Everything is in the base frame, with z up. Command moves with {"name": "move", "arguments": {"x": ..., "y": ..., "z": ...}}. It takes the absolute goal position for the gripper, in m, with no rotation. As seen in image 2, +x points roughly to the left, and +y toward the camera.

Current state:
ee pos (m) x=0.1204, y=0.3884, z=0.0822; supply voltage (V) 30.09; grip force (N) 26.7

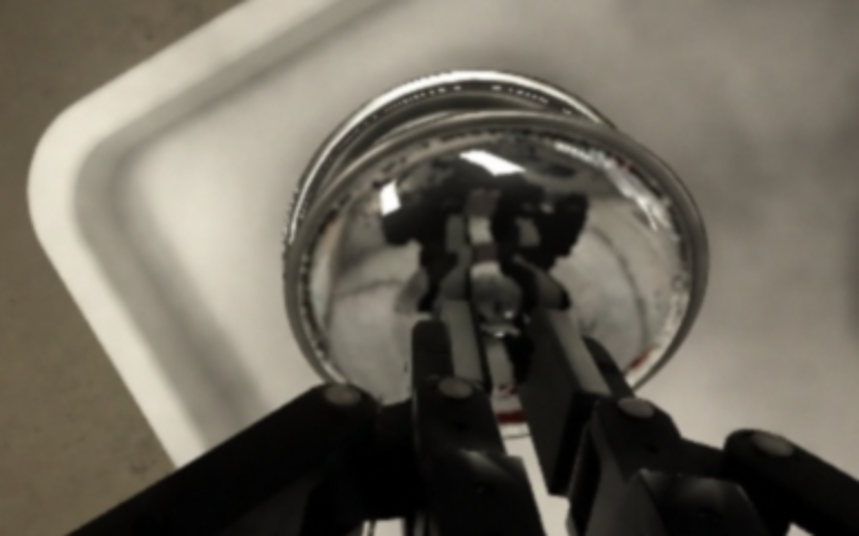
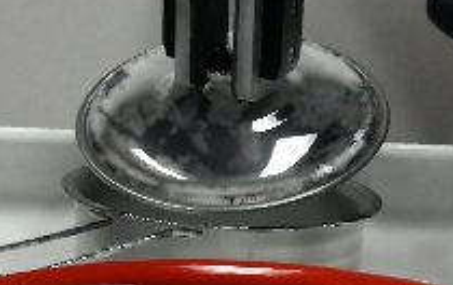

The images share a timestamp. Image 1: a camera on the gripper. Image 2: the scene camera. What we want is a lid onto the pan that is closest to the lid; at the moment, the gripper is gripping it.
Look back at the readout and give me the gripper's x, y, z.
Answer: x=0.1204, y=0.3884, z=0.0822

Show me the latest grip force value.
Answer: 26.7 N
